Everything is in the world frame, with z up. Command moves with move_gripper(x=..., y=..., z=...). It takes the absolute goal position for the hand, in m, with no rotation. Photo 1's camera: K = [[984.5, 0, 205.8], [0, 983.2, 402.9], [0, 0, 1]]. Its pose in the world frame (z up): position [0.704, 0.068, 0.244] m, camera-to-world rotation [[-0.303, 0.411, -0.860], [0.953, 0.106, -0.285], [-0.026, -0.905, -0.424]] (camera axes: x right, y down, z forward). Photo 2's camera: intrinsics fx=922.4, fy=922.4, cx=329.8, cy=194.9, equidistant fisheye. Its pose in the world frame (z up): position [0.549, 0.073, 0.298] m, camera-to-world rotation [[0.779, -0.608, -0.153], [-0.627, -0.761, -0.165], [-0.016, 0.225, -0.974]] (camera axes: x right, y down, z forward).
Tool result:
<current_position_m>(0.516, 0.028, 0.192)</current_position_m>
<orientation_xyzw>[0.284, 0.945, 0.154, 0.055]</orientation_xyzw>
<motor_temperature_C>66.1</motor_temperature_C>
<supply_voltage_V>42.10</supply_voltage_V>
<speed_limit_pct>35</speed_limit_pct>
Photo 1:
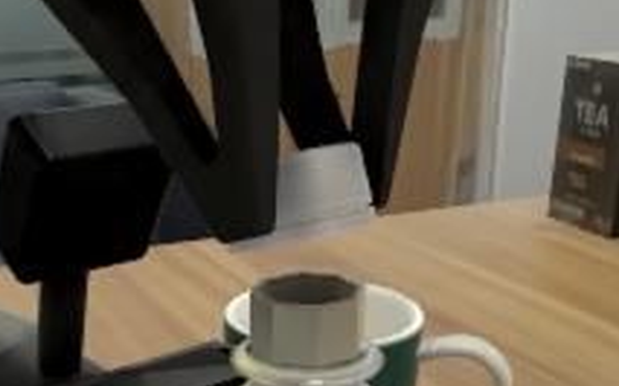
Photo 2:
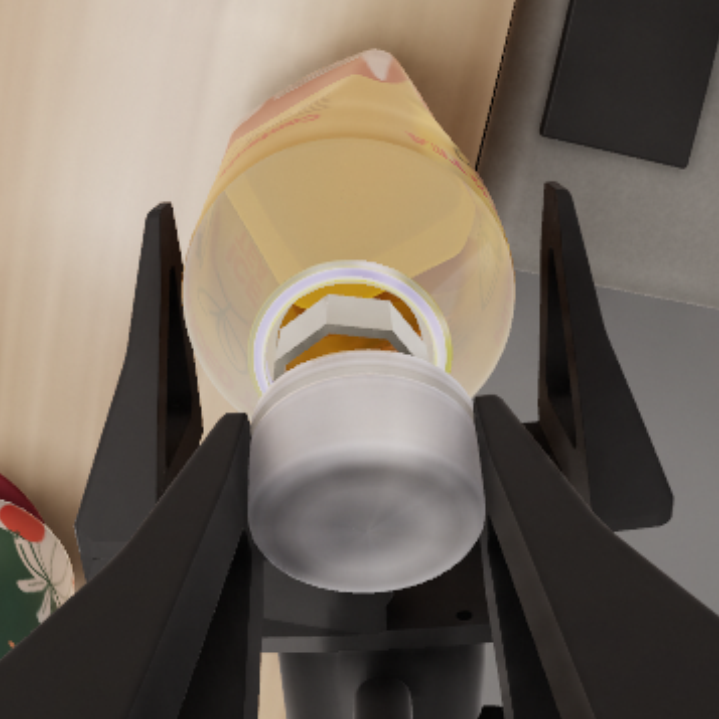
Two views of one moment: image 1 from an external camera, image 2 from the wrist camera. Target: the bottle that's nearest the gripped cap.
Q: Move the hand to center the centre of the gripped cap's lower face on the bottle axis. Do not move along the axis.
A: move_gripper(x=0.515, y=0.029, z=0.192)
